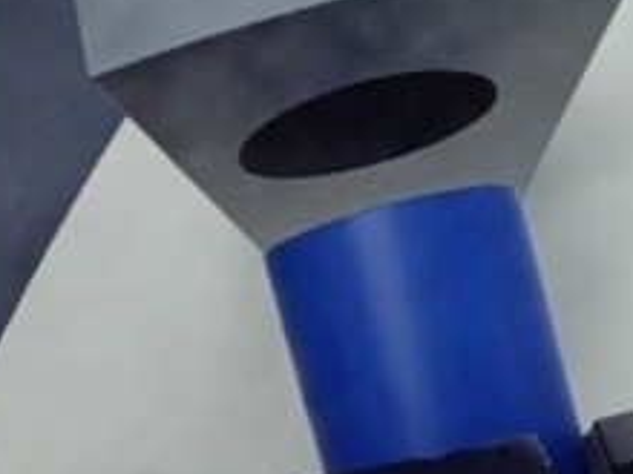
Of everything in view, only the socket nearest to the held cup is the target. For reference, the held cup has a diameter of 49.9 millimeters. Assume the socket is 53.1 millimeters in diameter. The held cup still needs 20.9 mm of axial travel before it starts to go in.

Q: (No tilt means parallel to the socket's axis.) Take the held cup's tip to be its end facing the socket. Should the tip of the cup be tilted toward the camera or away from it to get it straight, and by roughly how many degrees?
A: Away from the camera, 5°
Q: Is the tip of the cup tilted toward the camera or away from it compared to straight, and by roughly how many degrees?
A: Toward the camera, 5°
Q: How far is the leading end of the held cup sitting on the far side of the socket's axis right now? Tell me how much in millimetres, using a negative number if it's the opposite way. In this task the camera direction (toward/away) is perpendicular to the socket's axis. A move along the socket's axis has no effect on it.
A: -5
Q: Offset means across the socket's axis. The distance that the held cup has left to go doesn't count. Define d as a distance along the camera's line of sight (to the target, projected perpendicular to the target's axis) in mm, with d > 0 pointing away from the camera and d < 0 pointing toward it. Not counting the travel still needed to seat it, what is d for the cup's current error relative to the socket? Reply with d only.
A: -5
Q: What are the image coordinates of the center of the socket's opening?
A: x=368, y=128
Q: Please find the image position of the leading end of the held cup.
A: x=390, y=222
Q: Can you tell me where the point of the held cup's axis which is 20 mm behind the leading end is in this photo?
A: x=417, y=322
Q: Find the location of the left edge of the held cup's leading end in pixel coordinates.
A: x=264, y=258
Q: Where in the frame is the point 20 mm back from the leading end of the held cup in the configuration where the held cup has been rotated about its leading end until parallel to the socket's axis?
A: x=418, y=322
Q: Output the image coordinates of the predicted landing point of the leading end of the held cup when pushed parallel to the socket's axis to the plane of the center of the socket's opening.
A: x=363, y=122
